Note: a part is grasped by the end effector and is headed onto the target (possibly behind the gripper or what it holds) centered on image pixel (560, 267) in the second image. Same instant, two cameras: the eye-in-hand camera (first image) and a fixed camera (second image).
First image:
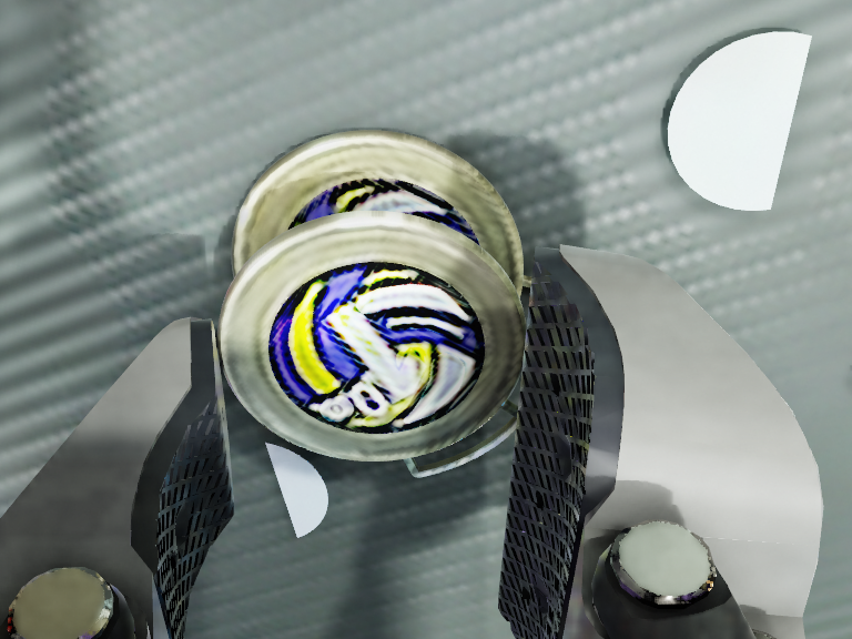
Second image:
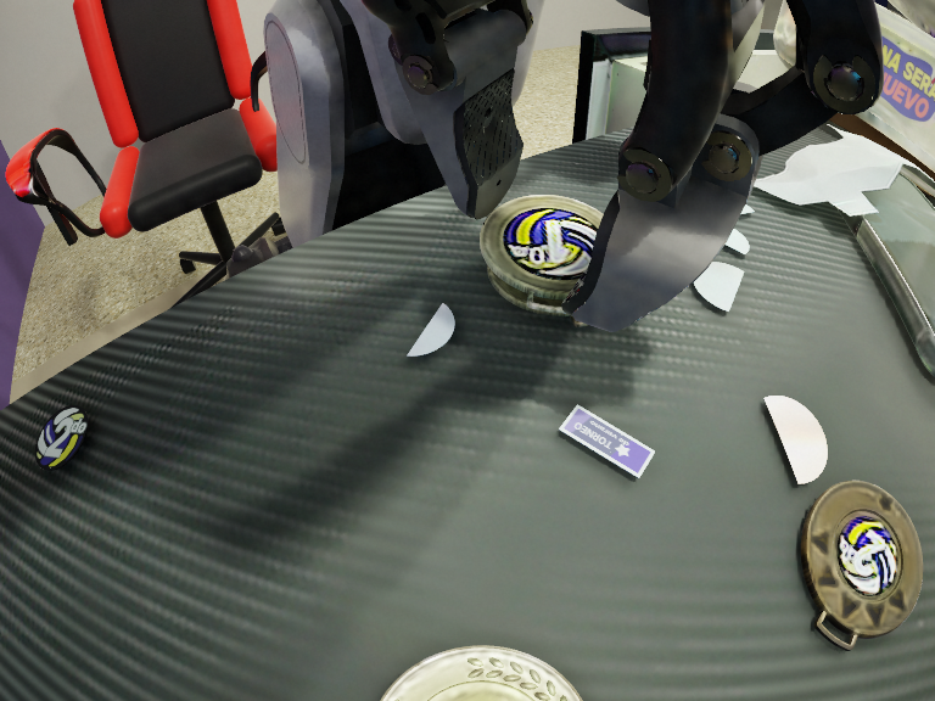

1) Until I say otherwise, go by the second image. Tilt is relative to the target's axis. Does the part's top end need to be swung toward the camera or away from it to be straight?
The top end needs to be swung away from the camera.

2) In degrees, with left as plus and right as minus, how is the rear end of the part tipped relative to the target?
-3.5°

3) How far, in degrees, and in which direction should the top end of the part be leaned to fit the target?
3.5° to the left

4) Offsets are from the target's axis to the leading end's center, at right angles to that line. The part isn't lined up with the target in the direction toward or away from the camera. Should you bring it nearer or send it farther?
Farther

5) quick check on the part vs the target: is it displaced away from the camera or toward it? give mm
toward the camera, 4.9 mm

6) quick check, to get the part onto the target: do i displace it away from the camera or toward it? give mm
away from the camera, 4.9 mm

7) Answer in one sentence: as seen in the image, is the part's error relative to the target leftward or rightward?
Its error is leftward.

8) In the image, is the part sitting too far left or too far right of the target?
Left

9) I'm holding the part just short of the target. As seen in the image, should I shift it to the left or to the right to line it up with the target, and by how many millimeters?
To the right, 2.2 mm
